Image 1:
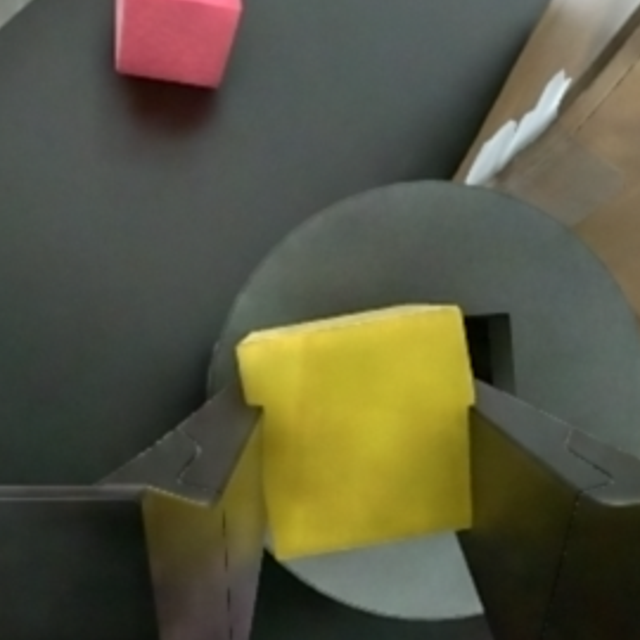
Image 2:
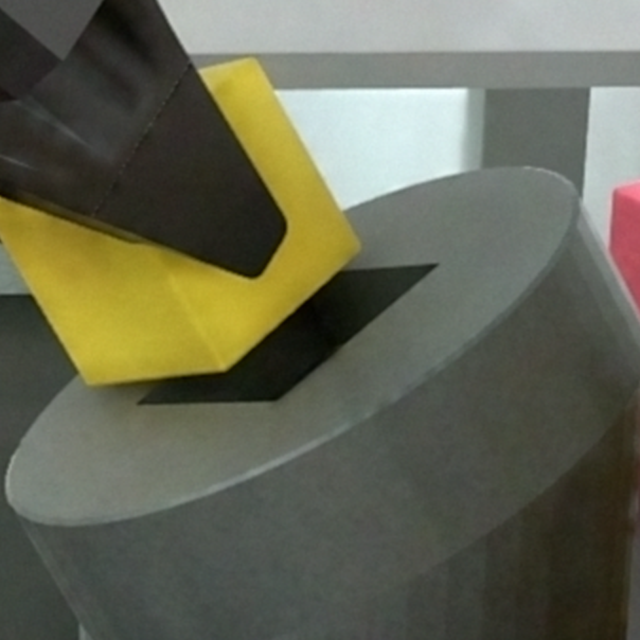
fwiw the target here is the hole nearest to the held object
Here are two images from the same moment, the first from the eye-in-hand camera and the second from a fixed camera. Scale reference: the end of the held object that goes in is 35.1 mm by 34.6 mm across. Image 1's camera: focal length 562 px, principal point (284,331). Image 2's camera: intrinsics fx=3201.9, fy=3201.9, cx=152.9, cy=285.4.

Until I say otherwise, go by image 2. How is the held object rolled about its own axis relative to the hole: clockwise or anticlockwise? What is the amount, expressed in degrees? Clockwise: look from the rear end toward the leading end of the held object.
anticlockwise, 5 deg
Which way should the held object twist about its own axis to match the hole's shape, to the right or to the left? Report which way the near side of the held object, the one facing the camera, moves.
left
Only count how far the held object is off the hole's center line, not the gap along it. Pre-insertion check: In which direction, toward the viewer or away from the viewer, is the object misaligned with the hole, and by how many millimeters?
Away from the viewer, 18 mm
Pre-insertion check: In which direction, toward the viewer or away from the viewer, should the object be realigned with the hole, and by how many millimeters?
Toward the viewer, 18 mm
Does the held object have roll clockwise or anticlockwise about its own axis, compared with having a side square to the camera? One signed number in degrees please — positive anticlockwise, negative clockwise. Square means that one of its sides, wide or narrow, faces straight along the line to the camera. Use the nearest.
35
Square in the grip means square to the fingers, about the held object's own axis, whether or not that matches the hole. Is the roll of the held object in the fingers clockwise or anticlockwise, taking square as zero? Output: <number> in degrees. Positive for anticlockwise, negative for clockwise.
10
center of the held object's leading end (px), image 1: (343,397)
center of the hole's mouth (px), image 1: (431,404)
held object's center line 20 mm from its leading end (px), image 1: (353,416)
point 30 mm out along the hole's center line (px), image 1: (478,434)
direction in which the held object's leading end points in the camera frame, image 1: [0.01, -0.06, 1.00]
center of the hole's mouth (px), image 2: (285,335)
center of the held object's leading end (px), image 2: (225,320)
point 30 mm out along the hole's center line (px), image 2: (191,165)
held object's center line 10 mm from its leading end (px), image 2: (194,267)
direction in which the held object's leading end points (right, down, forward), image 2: [0.49, 0.83, 0.27]
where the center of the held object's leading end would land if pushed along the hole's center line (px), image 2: (228,326)
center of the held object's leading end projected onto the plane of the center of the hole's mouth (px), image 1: (342,396)
